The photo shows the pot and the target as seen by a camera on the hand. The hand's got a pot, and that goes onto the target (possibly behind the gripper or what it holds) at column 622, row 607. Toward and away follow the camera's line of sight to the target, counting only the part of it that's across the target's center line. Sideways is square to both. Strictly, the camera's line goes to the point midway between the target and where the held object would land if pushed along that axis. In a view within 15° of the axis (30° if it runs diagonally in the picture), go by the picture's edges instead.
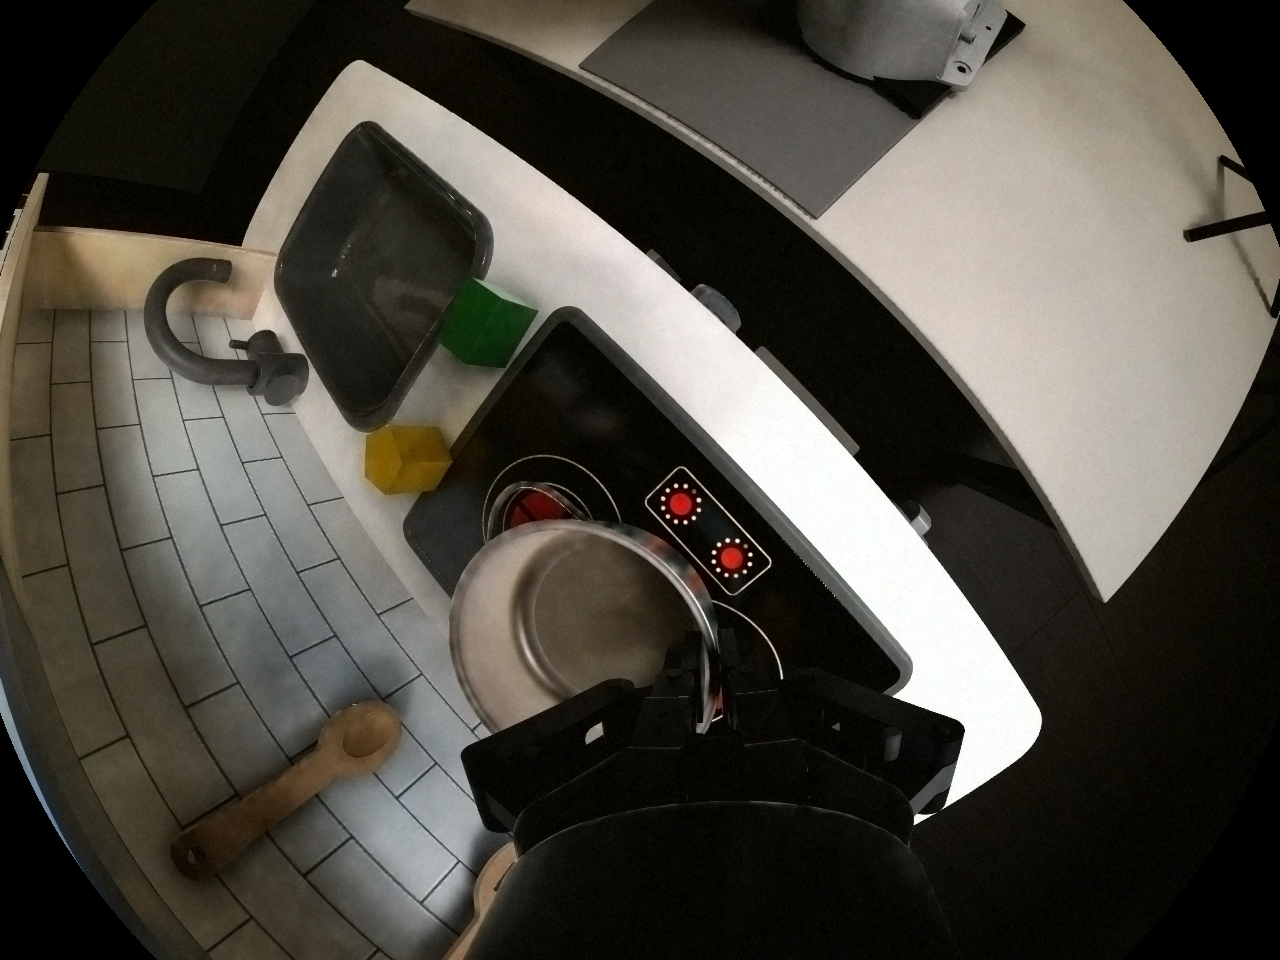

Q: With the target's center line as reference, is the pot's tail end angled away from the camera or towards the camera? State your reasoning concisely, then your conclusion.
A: If it were straight, the pot would be seen about 34° from end-on
It's seen about 27° from end-on
Its tail end leans 34 - 27 = 7° towards the camera, so its leading end points away from the camera
Answer: Towards
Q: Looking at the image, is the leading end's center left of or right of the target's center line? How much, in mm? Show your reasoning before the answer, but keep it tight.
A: Leading end at [610, 627], target at [622, 607]
Gap along the axis ≈ 21.3 mm
Pushed straight on, it lands at [624, 610]
Its miss has a component of 3.6 px right
Scale that way ≈ 1.83 px/mm
Offset = 3.6 / 1.83 = 2.0 mm
Answer: Right, 2.0 mm
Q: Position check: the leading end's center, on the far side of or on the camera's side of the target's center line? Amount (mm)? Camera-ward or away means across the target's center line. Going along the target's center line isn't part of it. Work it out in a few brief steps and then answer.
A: Leading end at [610, 627], target at [622, 607]
Gap along the axis ≈ 21.3 mm
Pushed straight on, it lands at [624, 610]
Its miss has a component of 1.4 px away from the camera
Scale that way ≈ 1.56 px/mm
Offset = 1.4 / 1.56 = 0.9 mm
Answer: Far side, 0.9 mm
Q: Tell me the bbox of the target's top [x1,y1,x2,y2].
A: [406, 315, 906, 812]
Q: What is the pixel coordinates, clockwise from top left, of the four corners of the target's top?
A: [563, 315], [906, 676], [671, 812], [406, 531]
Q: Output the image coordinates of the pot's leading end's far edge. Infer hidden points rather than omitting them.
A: [557, 684]
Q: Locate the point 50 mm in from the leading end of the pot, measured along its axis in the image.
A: [571, 664]
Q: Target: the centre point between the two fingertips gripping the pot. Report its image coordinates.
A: [710, 658]
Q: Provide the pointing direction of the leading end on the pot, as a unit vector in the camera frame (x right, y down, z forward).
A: [0.26, -0.03, 0.97]
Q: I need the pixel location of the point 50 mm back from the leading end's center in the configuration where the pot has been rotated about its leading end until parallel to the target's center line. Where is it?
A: [566, 676]
